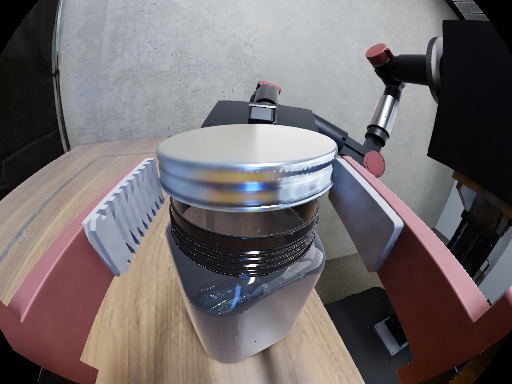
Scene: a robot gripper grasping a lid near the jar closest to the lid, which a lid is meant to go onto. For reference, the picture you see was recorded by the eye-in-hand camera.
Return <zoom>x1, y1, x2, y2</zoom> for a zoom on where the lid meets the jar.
<zoom>100, 90, 360, 350</zoom>
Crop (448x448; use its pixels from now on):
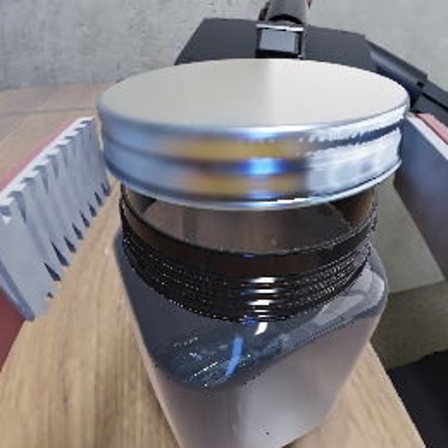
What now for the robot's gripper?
Swing the lid's tail end 5° to the right, pivoting on its leading end. Then guide it straight on.
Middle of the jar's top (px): (250, 170)
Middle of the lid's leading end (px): (254, 133)
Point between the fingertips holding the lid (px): (249, 152)
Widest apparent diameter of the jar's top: 259 px
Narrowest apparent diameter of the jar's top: 127 px
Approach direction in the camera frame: [-0.09, 0.89, 0.46]
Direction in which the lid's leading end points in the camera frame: [0.00, 0.89, 0.46]
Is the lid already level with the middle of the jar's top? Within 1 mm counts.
No
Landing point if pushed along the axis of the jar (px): (251, 171)
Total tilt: 5°
